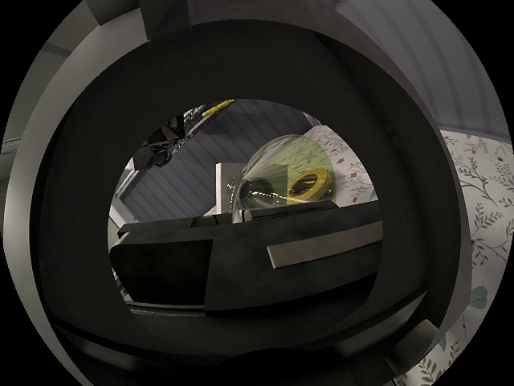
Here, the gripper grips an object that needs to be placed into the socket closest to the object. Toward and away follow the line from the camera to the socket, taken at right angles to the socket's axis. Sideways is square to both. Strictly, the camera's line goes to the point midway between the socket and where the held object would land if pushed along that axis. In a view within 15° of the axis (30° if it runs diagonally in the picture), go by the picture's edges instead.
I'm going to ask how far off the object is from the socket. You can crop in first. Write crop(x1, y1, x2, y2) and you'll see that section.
crop(180, 120, 310, 250)
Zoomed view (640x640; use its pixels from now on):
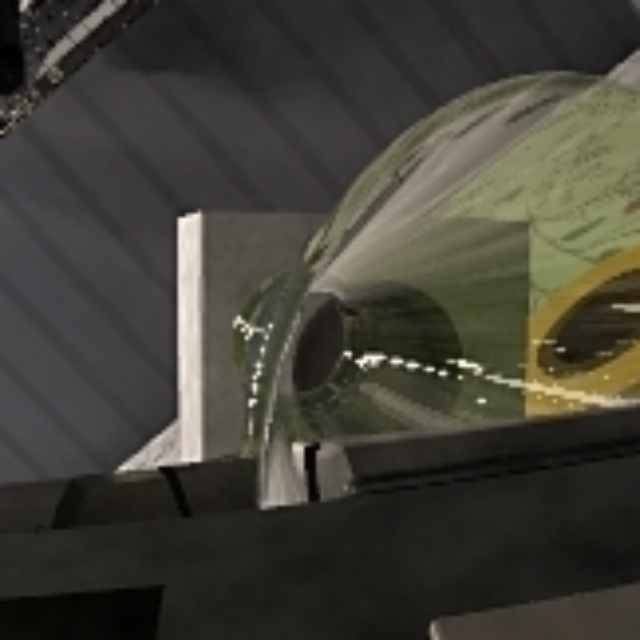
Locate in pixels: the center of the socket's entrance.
[380, 371]
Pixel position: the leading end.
[295, 340]
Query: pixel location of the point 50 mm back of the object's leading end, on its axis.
[440, 392]
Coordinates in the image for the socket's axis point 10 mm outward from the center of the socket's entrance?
[396, 377]
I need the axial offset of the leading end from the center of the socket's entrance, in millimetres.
7.8 mm
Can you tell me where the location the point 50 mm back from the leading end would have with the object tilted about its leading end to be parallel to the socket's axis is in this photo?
[374, 372]
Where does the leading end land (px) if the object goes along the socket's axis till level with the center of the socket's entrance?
[287, 337]
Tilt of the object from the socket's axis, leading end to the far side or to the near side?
near side
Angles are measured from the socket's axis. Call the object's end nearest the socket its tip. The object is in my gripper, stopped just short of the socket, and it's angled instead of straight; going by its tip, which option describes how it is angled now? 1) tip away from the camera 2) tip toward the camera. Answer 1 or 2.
2
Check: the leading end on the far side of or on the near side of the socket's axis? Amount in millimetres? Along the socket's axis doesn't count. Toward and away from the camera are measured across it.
near side, 22.9 mm
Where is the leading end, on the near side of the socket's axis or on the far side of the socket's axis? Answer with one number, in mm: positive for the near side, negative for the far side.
22.9
